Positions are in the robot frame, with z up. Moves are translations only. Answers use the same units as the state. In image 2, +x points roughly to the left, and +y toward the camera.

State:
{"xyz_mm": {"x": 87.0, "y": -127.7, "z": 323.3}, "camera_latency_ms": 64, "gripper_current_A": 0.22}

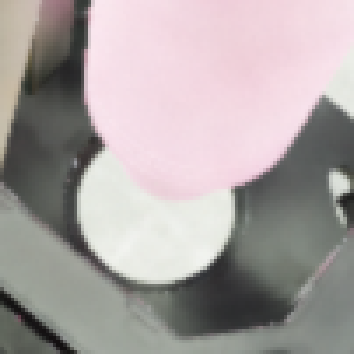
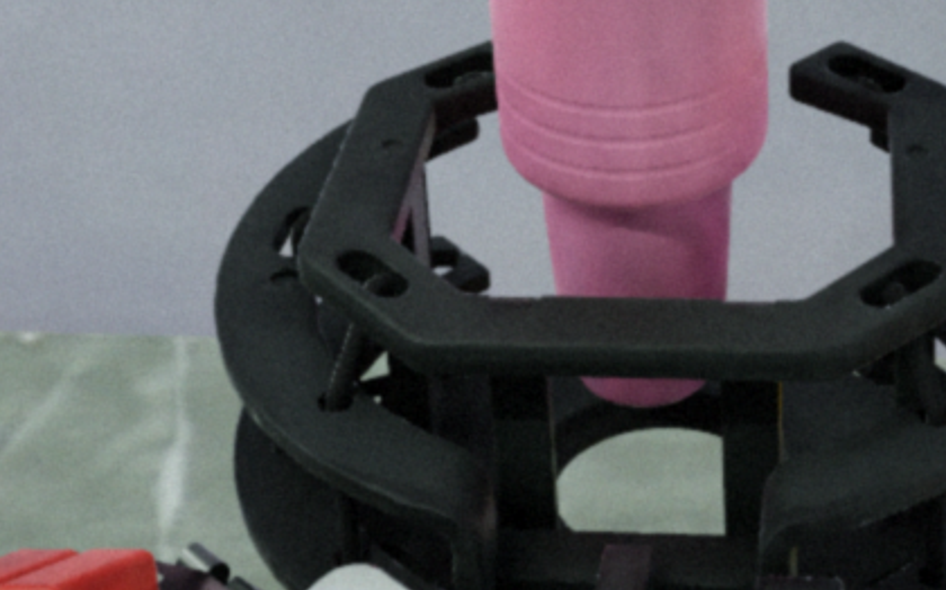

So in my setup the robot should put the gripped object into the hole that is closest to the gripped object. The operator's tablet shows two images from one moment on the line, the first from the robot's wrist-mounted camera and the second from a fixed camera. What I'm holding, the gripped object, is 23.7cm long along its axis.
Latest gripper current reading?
0.22 A
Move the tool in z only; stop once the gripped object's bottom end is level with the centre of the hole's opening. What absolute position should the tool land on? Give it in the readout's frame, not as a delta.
{"x": 87.0, "y": -127.7, "z": 312.1}
